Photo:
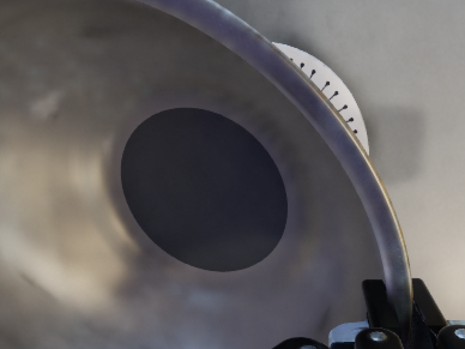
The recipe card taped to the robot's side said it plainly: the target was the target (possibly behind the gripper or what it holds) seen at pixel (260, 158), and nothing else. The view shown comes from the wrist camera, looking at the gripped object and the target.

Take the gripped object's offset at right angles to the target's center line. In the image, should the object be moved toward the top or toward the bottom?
Top
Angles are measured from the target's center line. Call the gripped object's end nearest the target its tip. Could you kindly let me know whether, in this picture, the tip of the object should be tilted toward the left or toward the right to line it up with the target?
The tip should be tilted toward the left.
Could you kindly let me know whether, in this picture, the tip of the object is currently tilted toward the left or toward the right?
The tip is tilted toward the right.
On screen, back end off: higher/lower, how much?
Lower, 18°
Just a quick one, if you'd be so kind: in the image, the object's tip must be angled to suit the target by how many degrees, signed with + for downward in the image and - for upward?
+18°
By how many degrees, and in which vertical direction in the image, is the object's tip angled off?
18° up
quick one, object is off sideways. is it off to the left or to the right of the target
to the left
